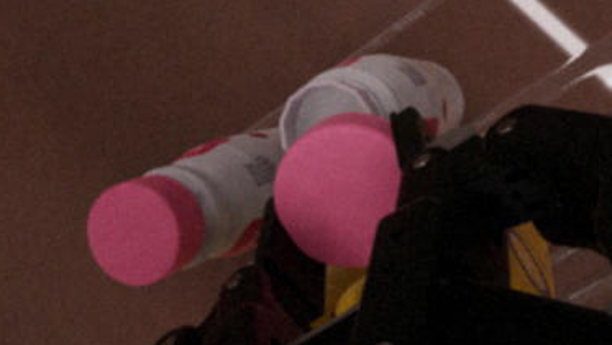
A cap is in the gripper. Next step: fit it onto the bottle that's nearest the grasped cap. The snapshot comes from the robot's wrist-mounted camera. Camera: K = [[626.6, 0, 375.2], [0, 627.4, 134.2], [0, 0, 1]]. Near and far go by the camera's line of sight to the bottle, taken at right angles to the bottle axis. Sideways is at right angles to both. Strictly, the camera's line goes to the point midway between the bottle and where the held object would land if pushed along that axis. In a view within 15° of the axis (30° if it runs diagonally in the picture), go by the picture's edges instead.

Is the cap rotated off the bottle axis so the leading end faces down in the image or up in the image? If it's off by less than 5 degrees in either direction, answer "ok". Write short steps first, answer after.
Leading end at [355, 180]
10 mm back along its center line: [351, 189]
If it were straight, that would be at [346, 185]
The difference has a component of 4.8 px down in the image
At about 3.7 px/mm, that's 4.8 / 3.7 = 1.3 mm
Its rear end leans asin(1.3 / 10) = 7° that way, so its leading end points up in the image
Answer: up

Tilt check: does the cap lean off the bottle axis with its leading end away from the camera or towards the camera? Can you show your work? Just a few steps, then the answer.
Leading end at [355, 180]
10 mm back along its center line: [351, 189]
If it were straight, that would be at [346, 185]
The difference has a component of 3.2 px towards the camera
At about 3.52 px/mm, that's 3.2 / 3.52 = 0.9 mm
Its rear end leans asin(0.9 / 10) = 5° that way, so its leading end points away from the camera
Answer: away

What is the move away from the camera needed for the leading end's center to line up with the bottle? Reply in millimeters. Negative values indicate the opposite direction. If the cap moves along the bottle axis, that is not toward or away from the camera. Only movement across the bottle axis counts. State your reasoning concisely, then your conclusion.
Leading end at [355, 180], bottle at [326, 130]
Gap along the axis ≈ 30.6 mm
Pushed straight on, it lands at [379, 165]
Its miss has a component of 36.2 px towards the camera
Scale that way ≈ 2.85 px/mm
Offset = 36.2 / 2.85 = 12.7 mm
Answer: 12.7
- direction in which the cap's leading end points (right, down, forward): [0.10, -0.18, 0.98]
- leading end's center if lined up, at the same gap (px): [293, 138]
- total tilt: 9 degrees
